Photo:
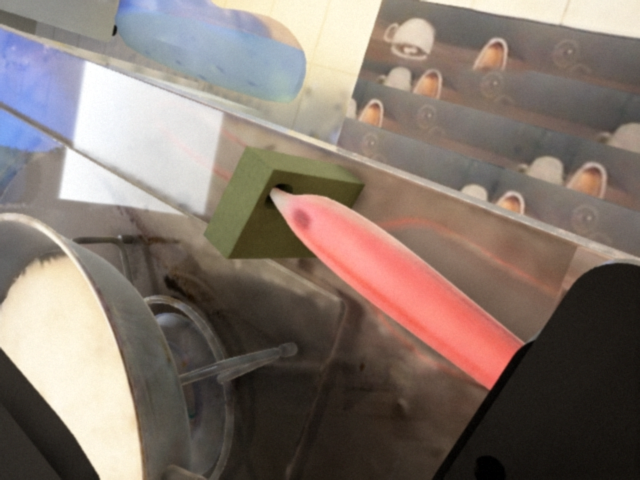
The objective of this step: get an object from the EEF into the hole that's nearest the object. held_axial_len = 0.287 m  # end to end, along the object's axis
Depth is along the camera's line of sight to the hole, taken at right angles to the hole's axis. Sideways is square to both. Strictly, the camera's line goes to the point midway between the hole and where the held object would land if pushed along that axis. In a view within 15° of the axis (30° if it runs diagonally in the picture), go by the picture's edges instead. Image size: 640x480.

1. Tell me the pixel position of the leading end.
(273, 192)
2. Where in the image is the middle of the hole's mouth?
(278, 196)
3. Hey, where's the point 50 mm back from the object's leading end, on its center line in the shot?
(356, 255)
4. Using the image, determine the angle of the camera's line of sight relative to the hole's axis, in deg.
54°
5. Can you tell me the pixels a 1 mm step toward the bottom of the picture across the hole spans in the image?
2.3
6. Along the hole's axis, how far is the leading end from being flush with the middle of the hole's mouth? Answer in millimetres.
1.2 mm
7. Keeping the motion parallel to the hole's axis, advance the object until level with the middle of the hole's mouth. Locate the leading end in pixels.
(272, 190)
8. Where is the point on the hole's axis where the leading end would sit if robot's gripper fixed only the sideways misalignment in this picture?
(280, 198)
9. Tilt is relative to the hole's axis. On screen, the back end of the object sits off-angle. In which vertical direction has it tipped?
Up
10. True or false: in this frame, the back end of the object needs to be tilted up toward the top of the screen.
False
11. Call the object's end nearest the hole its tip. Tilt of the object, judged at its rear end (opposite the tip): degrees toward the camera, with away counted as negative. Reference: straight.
2°
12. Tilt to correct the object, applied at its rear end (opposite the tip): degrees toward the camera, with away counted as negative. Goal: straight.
-2°
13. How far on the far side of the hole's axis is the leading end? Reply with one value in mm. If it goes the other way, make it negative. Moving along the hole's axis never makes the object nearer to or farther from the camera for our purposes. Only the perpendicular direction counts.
-6.6
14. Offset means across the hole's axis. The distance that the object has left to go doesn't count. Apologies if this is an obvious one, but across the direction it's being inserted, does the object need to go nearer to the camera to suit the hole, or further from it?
further
